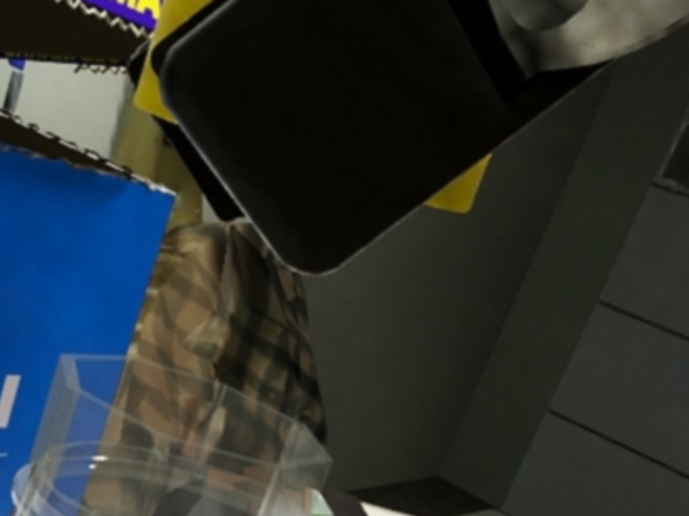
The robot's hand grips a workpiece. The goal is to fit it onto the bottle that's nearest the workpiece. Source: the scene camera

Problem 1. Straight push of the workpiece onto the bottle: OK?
No. Tilt the workpiece's back end 3° right, pivoting on its leading end. Move the workpiece 1.9 mm left and 5.3 mm toward the camera. Then guide it straight on.
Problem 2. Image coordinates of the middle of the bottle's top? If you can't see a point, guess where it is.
(197, 406)
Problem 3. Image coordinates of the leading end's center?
(303, 162)
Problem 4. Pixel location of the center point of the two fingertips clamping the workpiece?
(200, 171)
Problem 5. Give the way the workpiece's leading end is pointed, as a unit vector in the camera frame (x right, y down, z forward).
[-0.31, 0.89, 0.35]
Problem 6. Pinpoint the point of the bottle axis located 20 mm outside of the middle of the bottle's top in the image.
(262, 220)
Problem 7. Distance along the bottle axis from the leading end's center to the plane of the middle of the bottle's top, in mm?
26.5 mm
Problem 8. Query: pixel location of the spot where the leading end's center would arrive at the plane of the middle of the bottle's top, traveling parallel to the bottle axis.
(218, 401)
